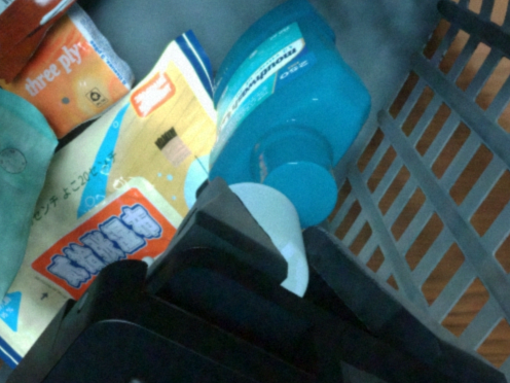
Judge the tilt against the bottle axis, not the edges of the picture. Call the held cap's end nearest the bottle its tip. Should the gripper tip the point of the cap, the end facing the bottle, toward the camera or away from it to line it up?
Away from it
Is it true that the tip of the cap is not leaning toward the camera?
No
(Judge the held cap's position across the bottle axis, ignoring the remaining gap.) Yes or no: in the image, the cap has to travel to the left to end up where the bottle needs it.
No
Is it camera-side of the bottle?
No.
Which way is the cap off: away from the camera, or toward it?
away
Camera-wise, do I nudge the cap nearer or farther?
nearer
